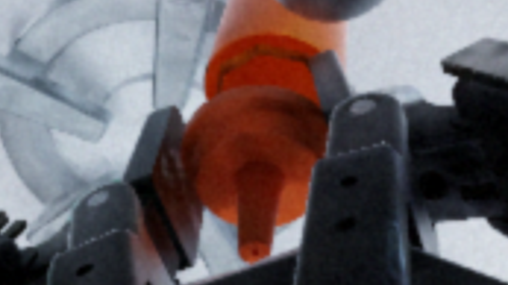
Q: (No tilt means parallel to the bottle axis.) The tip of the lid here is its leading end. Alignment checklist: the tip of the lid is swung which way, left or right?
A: left
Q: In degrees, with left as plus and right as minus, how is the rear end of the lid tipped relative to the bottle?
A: -5°
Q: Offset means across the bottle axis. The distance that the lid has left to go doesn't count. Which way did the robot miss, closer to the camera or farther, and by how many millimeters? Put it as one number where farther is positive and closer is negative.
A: +3.1 mm
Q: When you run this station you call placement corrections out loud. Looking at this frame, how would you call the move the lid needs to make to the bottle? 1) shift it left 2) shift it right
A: 2
